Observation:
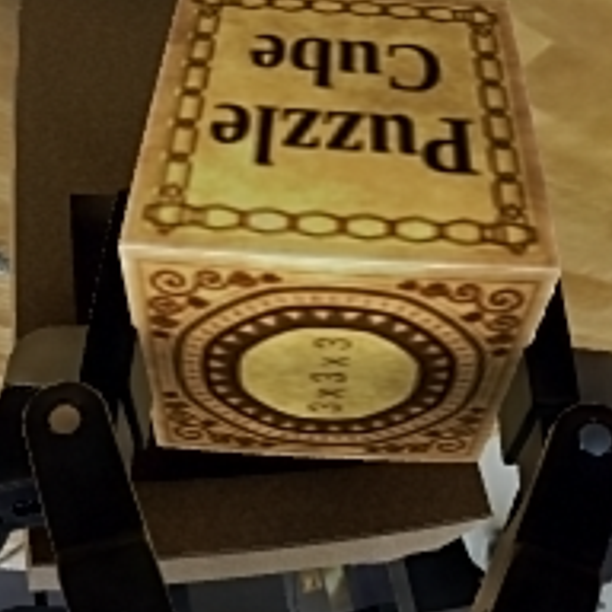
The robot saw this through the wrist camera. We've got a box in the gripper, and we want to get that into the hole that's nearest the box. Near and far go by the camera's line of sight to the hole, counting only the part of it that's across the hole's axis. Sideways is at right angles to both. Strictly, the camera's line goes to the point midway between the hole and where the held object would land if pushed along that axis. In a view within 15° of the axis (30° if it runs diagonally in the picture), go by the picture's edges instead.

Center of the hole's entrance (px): (225, 327)
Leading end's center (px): (322, 320)
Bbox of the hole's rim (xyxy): [69, 193, 396, 484]
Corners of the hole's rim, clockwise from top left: (69, 193), (333, 201), (396, 461), (90, 484)
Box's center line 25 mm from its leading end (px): (330, 240)
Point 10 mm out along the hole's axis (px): (237, 305)
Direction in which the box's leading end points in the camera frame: [-0.09, 0.74, 0.67]
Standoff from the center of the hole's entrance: 11.2 mm
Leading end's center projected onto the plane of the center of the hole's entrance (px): (305, 344)
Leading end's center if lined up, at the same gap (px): (238, 302)
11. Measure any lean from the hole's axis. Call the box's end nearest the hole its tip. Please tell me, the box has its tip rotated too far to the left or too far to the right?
Too far to the right.
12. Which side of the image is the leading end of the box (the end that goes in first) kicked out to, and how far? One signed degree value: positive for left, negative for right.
-16°
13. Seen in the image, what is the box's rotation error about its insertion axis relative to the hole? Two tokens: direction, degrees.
clockwise 14
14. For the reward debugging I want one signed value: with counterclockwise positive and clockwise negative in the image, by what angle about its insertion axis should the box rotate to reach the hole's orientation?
14°
